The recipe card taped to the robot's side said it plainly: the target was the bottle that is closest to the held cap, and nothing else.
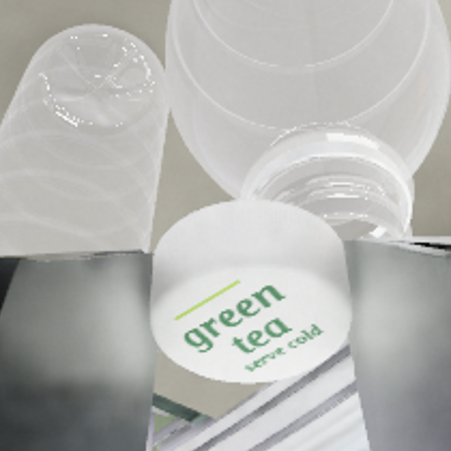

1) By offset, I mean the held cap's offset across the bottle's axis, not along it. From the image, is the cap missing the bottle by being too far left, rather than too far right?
Yes

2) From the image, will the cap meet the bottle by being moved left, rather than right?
No

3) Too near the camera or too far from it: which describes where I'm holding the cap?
Too near the camera.

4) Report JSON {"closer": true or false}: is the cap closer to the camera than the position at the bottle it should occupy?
{"closer": true}

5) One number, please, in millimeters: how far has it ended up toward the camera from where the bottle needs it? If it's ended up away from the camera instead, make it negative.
+6.2 mm

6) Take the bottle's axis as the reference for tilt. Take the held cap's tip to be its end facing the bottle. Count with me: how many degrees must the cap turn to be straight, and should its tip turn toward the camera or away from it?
2 degrees, away from the camera.
